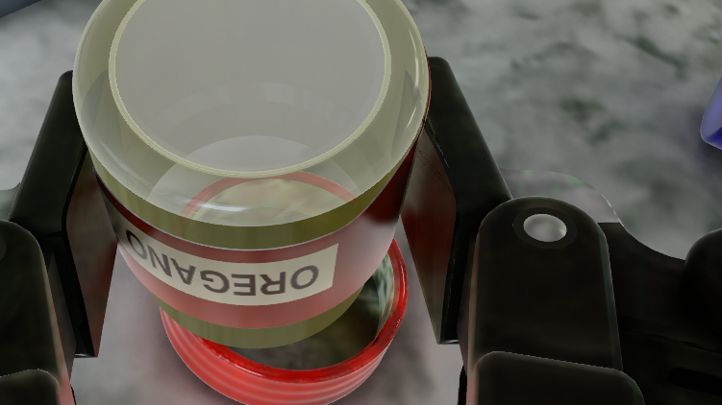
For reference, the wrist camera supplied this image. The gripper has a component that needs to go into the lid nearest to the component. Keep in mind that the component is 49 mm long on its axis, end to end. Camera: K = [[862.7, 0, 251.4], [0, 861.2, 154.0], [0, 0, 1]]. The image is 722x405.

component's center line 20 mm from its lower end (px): [252, 174]
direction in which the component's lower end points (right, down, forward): [0.02, 0.53, 0.85]
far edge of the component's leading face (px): [287, 139]
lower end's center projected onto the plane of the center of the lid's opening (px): [247, 258]
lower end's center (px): [255, 234]
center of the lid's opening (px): [289, 264]
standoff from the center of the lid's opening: 8 mm
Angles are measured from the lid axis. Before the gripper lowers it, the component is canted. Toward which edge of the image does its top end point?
Left
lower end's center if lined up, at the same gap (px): [298, 240]
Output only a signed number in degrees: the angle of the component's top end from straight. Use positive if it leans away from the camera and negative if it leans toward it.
-9
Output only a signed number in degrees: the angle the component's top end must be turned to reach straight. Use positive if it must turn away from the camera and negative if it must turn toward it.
9
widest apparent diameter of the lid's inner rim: 230 px
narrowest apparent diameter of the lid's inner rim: 191 px
